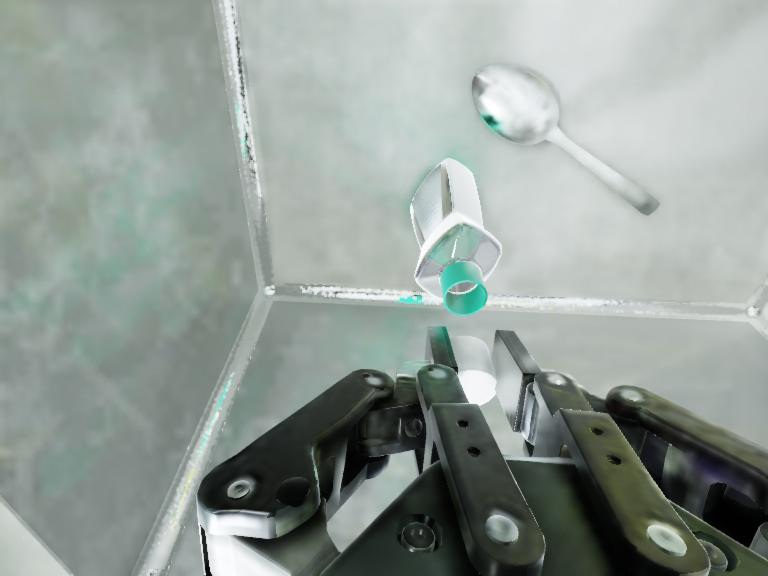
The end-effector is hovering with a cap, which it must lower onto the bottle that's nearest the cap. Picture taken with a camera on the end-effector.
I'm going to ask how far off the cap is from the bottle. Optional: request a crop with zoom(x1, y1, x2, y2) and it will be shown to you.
zoom(360, 240, 550, 430)
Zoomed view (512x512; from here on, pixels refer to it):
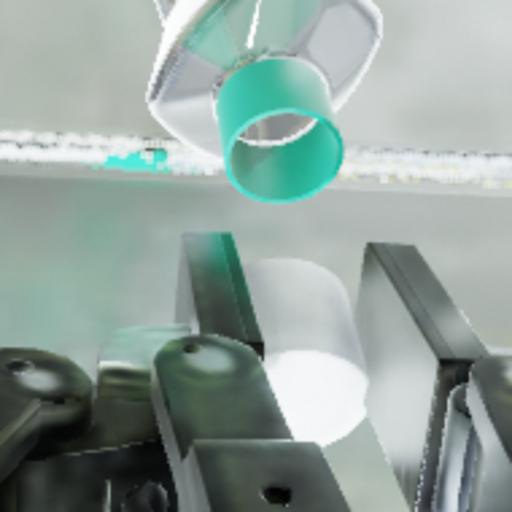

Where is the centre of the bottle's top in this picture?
[283, 157]

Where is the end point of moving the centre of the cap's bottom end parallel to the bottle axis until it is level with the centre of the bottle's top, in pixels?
[251, 199]

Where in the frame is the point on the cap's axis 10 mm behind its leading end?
[282, 361]

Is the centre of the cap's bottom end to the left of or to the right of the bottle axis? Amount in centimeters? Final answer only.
0.68 cm left

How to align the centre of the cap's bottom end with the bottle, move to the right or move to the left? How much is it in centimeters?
0.68 cm right

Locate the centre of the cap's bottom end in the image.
[272, 311]

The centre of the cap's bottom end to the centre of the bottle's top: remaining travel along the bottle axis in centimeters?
2.72 cm

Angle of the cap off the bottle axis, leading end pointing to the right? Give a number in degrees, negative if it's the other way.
-1

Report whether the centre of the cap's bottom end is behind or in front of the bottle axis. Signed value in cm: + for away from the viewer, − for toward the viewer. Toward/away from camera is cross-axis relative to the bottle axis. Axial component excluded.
0.78
